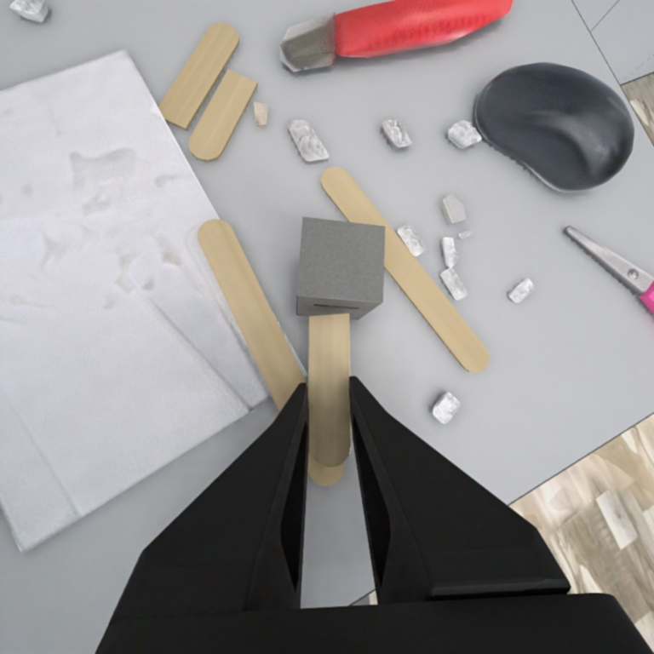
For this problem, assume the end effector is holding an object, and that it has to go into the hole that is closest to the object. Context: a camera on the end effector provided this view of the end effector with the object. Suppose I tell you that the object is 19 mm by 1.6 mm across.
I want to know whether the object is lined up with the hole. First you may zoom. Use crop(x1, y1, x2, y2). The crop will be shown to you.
crop(240, 270, 440, 470)
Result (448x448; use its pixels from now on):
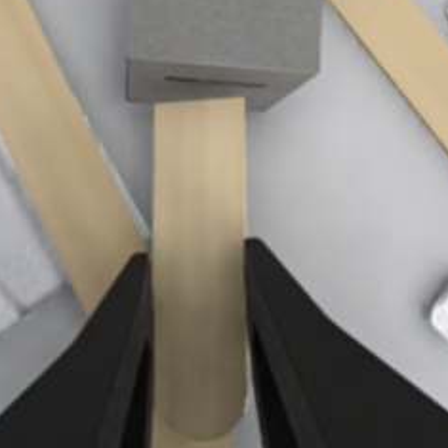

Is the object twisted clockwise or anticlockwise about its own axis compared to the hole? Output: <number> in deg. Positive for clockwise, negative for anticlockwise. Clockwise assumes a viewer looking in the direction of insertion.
-25.0

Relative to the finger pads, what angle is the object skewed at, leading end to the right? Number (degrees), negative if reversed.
2.7

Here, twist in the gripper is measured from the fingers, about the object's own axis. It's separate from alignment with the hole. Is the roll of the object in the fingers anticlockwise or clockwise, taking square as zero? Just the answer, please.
anticlockwise

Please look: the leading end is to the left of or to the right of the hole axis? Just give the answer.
left

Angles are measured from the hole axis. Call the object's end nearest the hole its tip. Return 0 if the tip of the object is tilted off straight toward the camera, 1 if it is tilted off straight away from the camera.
1
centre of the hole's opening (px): [215, 82]
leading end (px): [198, 101]
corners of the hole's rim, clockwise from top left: [165, 76], [267, 84], [263, 88], [164, 79]
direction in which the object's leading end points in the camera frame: [0.00, -0.98, 0.17]
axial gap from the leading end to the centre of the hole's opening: 3.6 mm
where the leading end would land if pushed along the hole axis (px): [199, 84]
